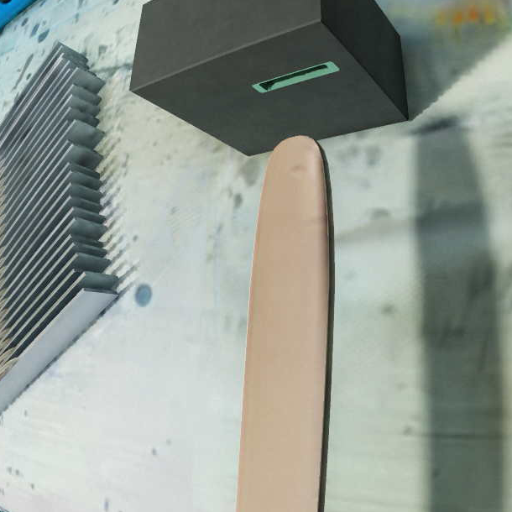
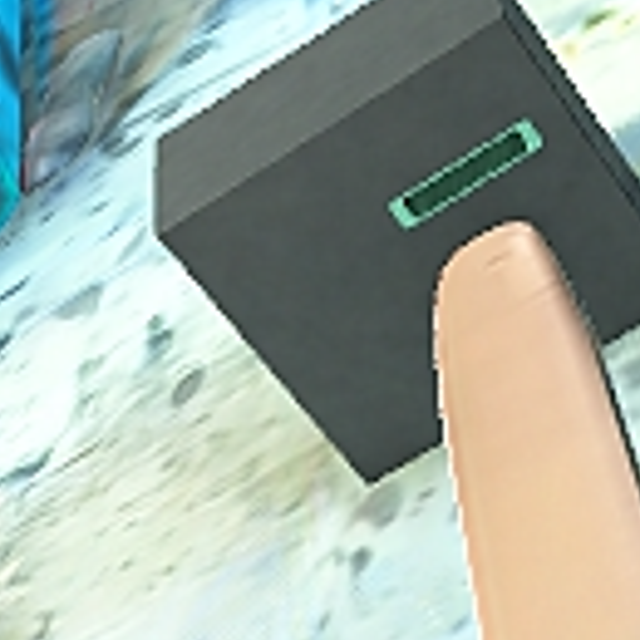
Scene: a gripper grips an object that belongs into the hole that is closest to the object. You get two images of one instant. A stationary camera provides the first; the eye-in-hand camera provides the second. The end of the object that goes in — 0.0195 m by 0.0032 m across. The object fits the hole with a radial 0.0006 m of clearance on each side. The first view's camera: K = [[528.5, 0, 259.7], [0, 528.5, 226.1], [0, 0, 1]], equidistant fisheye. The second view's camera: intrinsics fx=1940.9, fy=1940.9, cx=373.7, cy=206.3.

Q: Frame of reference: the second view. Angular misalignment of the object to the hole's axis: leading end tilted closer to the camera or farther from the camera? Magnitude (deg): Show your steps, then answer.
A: Leading end at (486, 244)
50 mm back along its center line: (534, 430)
If it were straight, that would be at (545, 448)
The difference has a component of 20.3 px closer to the camera
At about 6.79 px/mm, that's 20.3 / 6.79 = 3.0 mm
Its rear end leans asin(3.0 / 50) = 3° that way, so its leading end points farther from the camera
Answer: farther, 3°

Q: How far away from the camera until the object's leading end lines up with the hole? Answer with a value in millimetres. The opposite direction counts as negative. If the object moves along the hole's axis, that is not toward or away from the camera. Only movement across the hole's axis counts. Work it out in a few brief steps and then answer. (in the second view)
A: The second view: leading end at (486, 244), hole at (465, 174)
The first view: leading end at (296, 139), hole at (294, 77)
Let g be the gap along the axis, d the offset away from the second view's camera, and s the offset to the right in the second view
s ≈ 0.1 mm
In the second view it looks 10.3 mm out along the axis: 0.48 g + 0.88 d = 10.3
In the first view it looks 15.8 mm out along the axis: 0.86 g + 0.5 d - 0.12 s = 15.8
Solving: g = 17.0 mm, d = 2.5 mm
Answer: -2.5

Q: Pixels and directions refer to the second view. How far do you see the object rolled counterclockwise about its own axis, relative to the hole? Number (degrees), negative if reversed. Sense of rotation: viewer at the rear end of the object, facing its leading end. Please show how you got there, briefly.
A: Across its leading end, its midline runs from (454, 262) to (518, 225)
Matched to the hole, that would run from (455, 263) to (517, 224)
So it's rolled about 2° clockwise
Answer: -2

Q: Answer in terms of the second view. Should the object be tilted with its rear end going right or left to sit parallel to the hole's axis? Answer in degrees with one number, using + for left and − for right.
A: -1
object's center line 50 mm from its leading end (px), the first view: (289, 336)
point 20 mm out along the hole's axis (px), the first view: (294, 146)
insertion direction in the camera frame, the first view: [0.03, -0.97, 0.26]
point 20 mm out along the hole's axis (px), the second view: (484, 240)
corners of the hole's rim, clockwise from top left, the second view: (400, 200), (516, 128), (531, 149), (415, 220)
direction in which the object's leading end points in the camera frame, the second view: [-0.06, -0.43, 0.90]
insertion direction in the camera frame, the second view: [-0.09, -0.47, 0.88]
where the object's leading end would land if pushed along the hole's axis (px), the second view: (470, 188)
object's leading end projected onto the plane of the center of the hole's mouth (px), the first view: (296, 82)

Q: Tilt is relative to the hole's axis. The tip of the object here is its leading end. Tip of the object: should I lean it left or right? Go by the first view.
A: Left.

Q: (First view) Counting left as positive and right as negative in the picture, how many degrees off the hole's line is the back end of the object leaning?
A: 2°
